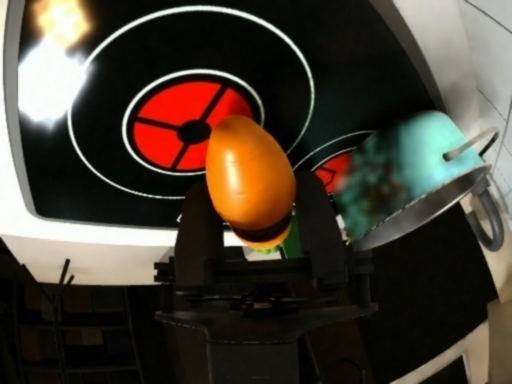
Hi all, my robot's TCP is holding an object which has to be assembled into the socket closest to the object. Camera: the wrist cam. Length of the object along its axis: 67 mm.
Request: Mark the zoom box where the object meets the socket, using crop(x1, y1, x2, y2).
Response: crop(140, 100, 340, 300)
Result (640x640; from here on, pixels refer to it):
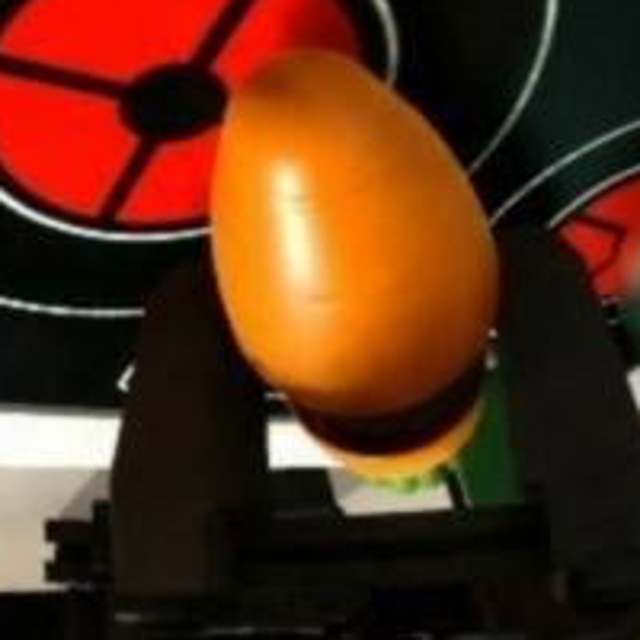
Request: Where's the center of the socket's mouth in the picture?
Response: (381, 358)
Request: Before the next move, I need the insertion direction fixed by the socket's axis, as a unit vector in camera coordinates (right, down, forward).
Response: [0.16, 0.46, 0.87]
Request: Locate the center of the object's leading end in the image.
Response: (385, 343)
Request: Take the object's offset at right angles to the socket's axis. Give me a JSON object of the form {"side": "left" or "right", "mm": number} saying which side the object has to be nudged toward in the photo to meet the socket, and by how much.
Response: {"side": "left", "mm": 1.6}
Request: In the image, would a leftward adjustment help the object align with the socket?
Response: Yes
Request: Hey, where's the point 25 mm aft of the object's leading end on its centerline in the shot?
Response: (362, 277)
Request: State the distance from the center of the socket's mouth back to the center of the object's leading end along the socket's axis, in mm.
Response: 9.9
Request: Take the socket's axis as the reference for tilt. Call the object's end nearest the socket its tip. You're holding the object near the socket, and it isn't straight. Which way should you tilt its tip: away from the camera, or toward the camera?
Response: toward
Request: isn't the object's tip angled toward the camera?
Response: no
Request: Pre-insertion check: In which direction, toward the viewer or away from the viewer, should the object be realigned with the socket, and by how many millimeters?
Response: Away from the viewer, 2.3 mm
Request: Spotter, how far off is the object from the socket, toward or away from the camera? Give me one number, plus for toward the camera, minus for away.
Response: +2.3 mm
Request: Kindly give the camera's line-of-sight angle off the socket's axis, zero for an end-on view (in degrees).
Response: 24
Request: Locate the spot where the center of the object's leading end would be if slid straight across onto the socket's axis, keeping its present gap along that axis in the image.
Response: (372, 335)
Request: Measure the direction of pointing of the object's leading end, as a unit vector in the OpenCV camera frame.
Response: [0.14, 0.42, 0.90]
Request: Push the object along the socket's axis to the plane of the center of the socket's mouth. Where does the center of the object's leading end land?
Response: (393, 366)
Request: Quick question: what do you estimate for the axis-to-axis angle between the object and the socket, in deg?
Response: 3
